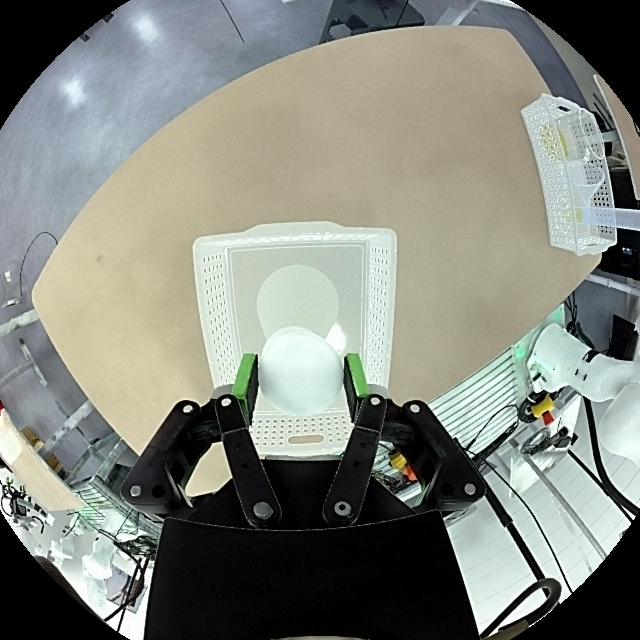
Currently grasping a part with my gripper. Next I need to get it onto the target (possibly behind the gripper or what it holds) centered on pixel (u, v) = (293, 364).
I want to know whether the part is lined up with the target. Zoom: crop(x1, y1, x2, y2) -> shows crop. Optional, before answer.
crop(200, 280, 370, 450)
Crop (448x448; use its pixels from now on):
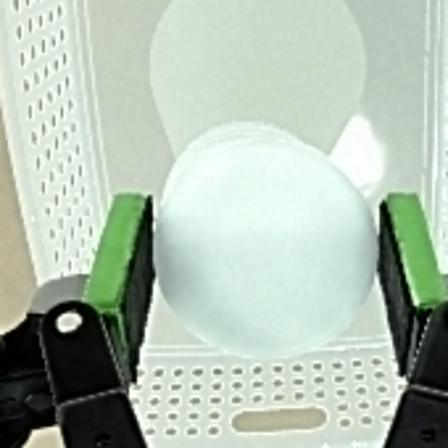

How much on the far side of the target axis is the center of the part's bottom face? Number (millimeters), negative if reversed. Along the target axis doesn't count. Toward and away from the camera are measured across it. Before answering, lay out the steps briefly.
Leading end at [265, 243], target at [246, 222]
Gap along the axis ≈ 10.1 mm
Pushed straight on, it lands at [266, 224]
Its miss has a component of 1.5 px away from the camera
Scale that way ≈ 3.39 px/mm
Offset = 1.5 / 3.39 = 0.4 mm
Final answer: 0.4

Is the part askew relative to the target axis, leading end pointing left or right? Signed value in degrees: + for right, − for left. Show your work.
Leading end at [265, 243]
10 mm back along its center line: [265, 251]
If it were straight, that would be at [265, 263]
The difference has a component of 0.6 px left
At about 4.29 px/mm, that's 0.6 / 4.29 = 0.1 mm
Its back end leans asin(0.1 / 10) = 1° that way, so its leading end points right
Final answer: 1

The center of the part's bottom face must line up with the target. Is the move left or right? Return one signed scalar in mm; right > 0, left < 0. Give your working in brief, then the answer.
Leading end at [265, 243], target at [246, 222]
Gap along the axis ≈ 10.1 mm
Pushed straight on, it lands at [266, 224]
Its miss has a component of 19.3 px right
Scale that way ≈ 3.85 px/mm
Offset = 19.3 / 3.85 = 5.0 mm
Final answer: -5.0

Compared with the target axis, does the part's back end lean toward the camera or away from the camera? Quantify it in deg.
Toward, 17 degrees

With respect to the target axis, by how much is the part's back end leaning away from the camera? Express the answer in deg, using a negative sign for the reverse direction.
-17

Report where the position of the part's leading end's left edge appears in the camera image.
[159, 237]

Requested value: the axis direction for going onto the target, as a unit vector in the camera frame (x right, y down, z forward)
[-0.06, -0.30, 0.95]

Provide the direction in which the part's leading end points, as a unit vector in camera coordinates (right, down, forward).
[-0.07, 0.00, 1.00]
